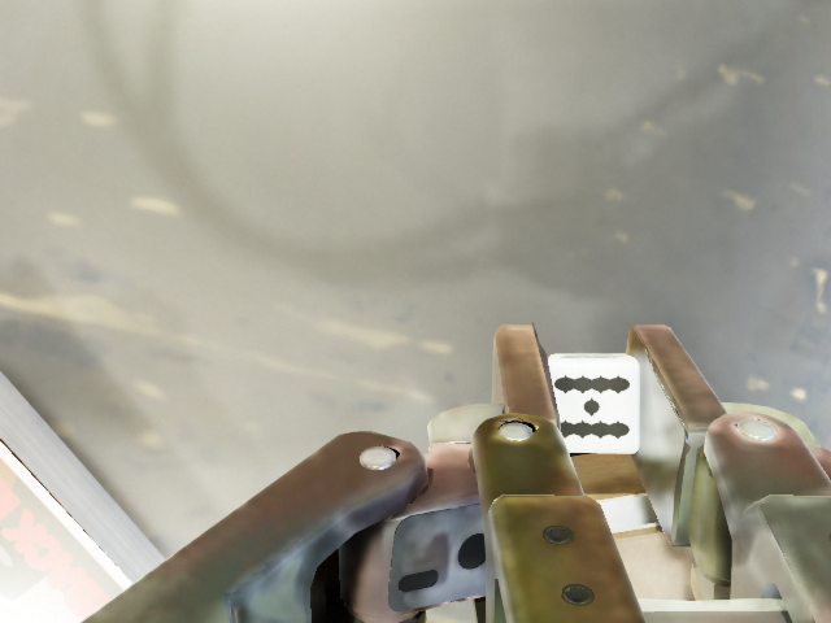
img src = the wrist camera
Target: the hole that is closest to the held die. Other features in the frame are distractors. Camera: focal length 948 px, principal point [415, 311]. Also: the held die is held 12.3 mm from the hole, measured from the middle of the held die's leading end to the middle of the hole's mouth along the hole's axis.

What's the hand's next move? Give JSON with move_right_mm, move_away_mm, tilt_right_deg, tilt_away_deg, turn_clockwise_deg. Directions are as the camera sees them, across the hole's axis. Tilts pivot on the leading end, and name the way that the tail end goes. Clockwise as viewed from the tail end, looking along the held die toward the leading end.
{"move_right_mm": 4.1, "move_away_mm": 0.3, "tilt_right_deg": -8, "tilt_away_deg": -2, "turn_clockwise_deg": -9}
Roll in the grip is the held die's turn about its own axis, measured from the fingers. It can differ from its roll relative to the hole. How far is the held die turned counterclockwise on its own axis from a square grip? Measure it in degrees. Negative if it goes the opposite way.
-10
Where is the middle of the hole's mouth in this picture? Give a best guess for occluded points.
[625, 512]
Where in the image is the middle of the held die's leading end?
[591, 446]
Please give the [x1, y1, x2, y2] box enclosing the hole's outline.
[568, 492, 690, 533]
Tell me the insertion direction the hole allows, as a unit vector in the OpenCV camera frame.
[0.16, 0.99, 0.03]
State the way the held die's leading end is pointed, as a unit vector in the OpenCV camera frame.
[0.01, 1.00, 0.02]
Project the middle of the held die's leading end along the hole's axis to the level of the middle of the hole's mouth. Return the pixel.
[602, 515]
